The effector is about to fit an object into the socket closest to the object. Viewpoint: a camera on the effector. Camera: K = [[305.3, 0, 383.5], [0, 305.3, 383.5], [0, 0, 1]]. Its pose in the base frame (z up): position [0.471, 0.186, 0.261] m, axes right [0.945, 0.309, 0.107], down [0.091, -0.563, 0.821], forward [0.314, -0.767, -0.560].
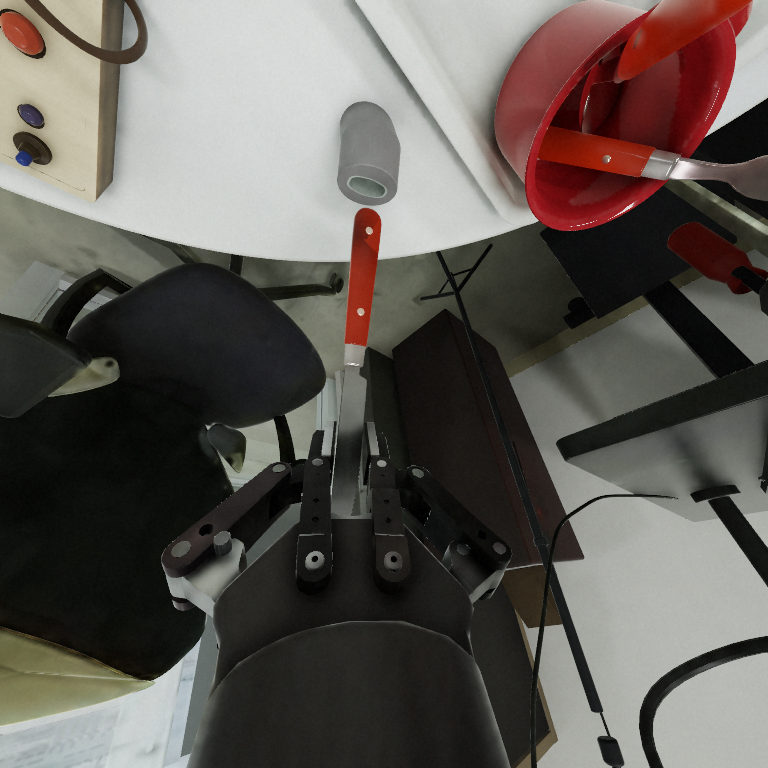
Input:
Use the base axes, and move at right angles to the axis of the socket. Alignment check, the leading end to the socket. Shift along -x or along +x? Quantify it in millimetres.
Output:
2 mm -x
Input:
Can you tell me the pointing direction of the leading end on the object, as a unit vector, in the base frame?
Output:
[0.01, 0.56, -0.83]
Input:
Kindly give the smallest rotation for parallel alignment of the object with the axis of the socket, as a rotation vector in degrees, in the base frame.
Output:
[0, 1, 0]
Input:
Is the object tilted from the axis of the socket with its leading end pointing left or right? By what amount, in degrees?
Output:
0.6 degrees right
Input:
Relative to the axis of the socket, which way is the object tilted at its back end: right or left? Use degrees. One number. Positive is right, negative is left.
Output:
-0.6
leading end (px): (369, 209)
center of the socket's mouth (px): (367, 187)
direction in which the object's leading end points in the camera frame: [0.10, -0.99, 0.04]
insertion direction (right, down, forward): [0.09, -1.00, 0.03]
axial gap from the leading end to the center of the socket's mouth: 14 mm
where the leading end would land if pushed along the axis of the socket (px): (371, 187)
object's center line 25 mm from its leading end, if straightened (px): (365, 248)
